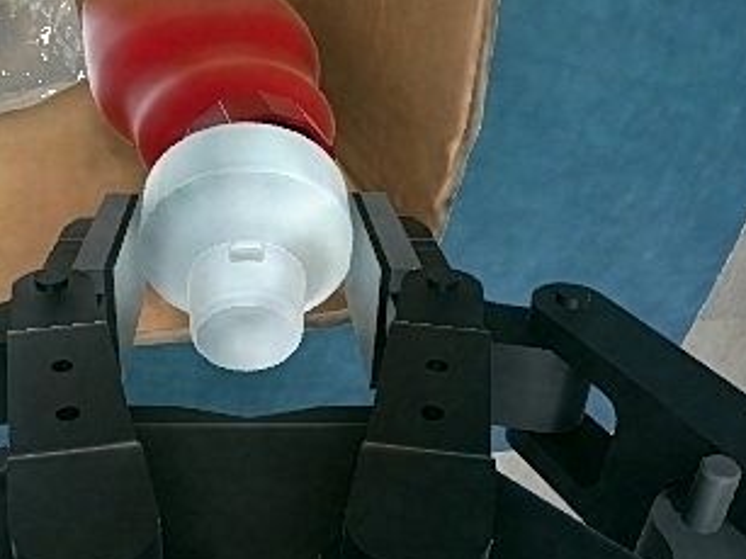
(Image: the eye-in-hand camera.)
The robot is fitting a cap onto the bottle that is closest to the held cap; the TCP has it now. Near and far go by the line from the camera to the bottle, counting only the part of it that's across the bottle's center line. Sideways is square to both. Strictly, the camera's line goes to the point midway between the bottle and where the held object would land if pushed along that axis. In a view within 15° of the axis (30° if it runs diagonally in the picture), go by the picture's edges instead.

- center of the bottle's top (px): (263, 186)
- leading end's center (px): (245, 205)
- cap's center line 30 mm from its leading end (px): (246, 315)
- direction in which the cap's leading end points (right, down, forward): [0.04, -0.63, 0.78]
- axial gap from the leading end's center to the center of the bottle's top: 15.3 mm
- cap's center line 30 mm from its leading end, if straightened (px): (282, 290)
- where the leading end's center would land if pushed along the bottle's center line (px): (230, 171)
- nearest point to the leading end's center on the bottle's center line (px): (280, 220)
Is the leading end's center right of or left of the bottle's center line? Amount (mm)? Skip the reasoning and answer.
left, 5.1 mm
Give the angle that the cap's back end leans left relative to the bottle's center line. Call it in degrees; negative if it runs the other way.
15
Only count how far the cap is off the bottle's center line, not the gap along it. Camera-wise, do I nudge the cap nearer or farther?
farther
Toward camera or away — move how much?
7.1 mm away from the camera.
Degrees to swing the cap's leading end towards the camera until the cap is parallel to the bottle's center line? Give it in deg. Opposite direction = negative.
-6
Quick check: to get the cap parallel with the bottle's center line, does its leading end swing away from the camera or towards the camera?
away
